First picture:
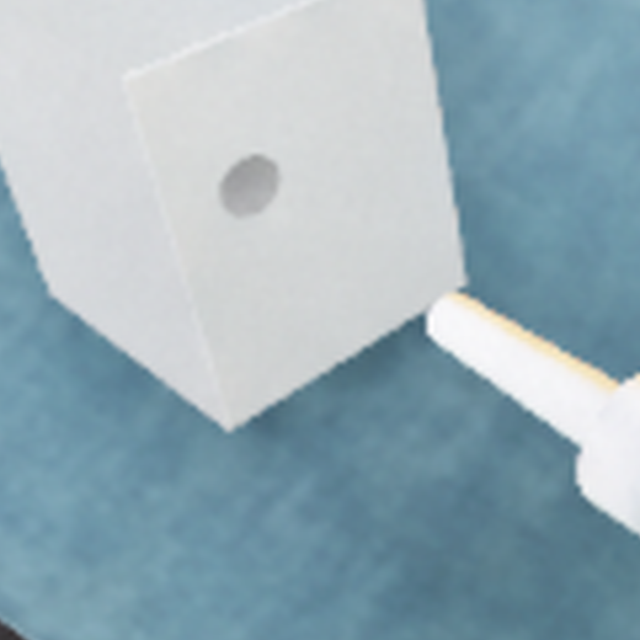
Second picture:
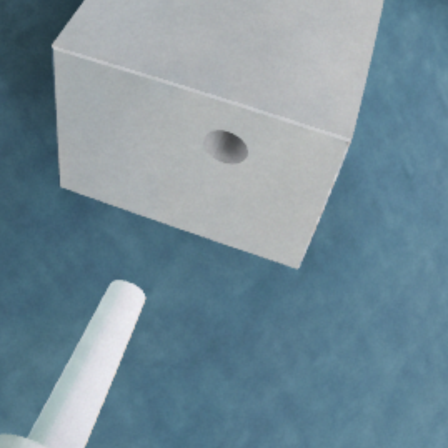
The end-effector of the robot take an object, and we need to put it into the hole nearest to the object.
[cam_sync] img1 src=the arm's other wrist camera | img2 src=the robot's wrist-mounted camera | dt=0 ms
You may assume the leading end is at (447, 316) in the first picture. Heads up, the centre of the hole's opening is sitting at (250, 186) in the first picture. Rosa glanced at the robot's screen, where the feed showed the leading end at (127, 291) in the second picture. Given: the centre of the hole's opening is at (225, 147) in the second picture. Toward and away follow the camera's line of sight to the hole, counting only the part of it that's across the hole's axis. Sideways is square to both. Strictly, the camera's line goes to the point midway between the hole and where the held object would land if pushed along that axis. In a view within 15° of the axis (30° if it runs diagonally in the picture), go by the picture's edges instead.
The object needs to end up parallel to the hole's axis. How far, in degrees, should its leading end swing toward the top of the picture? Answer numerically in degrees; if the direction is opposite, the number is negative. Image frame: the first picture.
0
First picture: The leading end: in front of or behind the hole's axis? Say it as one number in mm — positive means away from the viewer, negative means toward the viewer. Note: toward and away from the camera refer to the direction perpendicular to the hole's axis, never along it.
+6.3
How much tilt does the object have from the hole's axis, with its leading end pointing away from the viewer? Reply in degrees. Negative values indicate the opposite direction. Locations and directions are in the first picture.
+1
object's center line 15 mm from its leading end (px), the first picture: (535, 372)
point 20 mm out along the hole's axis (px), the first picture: (352, 250)
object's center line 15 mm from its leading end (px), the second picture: (89, 372)
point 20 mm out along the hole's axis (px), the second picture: (188, 234)
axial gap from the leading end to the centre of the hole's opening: 31.9 mm
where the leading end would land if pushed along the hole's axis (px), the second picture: (194, 148)
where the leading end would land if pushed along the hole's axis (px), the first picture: (280, 212)
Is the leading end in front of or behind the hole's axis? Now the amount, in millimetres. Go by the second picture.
3.8 mm behind
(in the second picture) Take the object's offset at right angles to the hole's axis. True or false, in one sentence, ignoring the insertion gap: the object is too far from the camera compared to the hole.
True, it is too far from the camera.
